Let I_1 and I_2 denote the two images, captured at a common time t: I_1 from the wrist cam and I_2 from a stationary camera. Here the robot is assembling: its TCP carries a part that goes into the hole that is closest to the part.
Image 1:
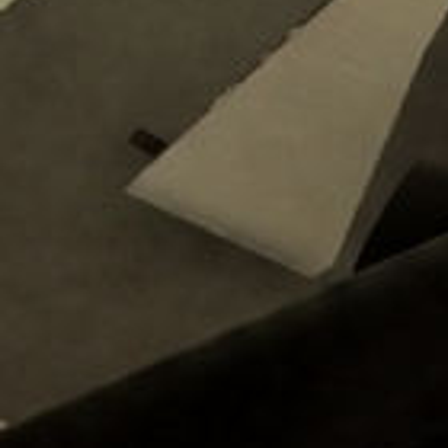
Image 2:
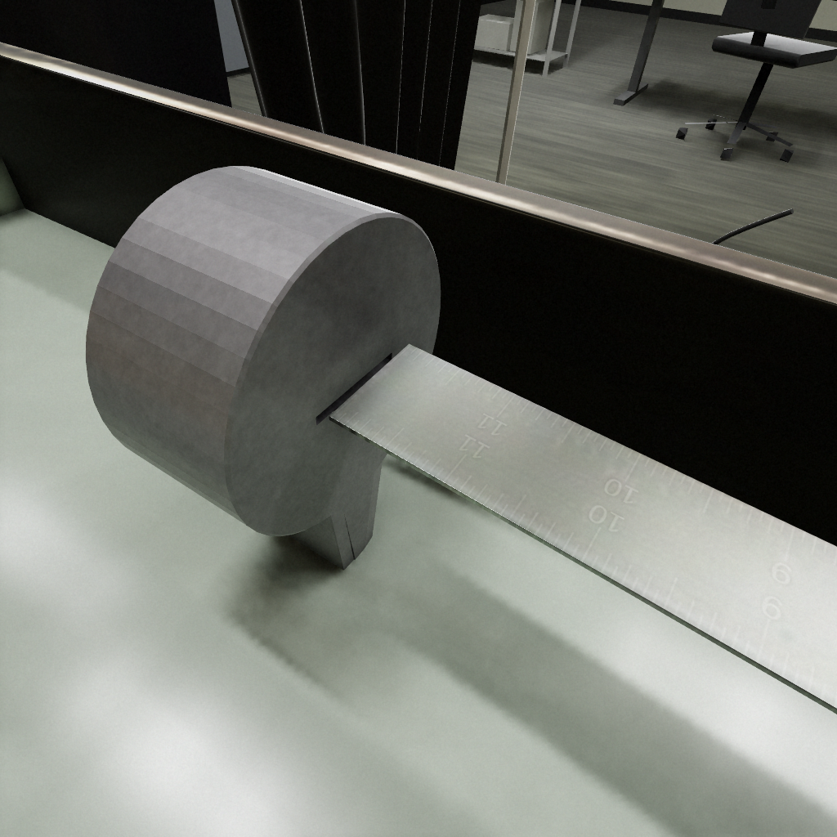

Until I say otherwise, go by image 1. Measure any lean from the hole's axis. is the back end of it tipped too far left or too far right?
right

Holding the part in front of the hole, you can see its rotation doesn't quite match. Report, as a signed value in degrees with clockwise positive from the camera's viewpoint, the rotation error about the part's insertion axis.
-6 degrees

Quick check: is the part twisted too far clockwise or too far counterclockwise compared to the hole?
counterclockwise

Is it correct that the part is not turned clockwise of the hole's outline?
Yes

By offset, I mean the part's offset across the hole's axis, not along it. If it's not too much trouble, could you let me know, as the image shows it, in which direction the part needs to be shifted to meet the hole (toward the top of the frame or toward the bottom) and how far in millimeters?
Toward the top of the frame, 7 mm

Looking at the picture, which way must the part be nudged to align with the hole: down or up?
Up
